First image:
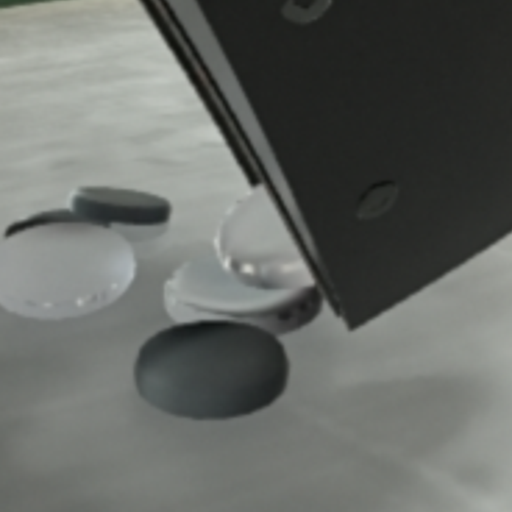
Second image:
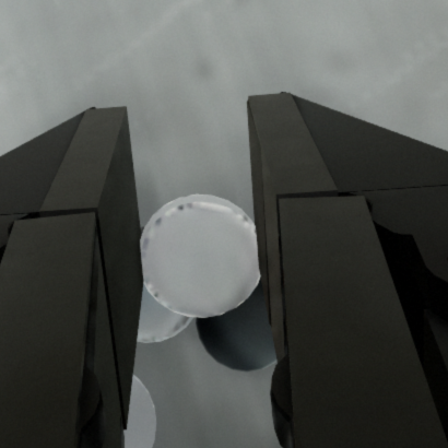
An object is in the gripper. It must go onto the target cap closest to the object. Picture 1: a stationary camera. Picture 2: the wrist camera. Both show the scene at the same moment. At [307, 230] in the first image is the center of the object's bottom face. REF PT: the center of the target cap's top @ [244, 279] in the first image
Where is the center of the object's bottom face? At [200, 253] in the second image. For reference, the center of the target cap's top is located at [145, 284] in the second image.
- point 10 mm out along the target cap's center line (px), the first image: [242, 199]
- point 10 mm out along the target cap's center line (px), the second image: [136, 288]
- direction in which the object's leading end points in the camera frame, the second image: [0.04, -0.17, 0.99]
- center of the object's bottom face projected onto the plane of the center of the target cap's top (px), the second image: [203, 252]
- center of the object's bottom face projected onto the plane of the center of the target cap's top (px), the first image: [306, 313]

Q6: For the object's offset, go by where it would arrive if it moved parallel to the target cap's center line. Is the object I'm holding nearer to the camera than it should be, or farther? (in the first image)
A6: It's nearer than it should be.

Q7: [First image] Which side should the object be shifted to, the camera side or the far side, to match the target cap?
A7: The far side, 9 mm.

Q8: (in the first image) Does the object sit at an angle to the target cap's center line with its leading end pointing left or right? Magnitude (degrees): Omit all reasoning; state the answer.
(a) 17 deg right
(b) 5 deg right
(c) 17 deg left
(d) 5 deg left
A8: a

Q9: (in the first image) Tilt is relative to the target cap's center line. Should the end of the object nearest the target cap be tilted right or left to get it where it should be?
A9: left

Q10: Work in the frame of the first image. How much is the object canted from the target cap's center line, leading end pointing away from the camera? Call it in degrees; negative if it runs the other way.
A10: 10

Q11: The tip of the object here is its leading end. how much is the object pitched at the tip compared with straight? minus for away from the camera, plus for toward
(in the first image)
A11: -10°

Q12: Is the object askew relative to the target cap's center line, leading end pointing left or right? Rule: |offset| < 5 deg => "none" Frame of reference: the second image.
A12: left
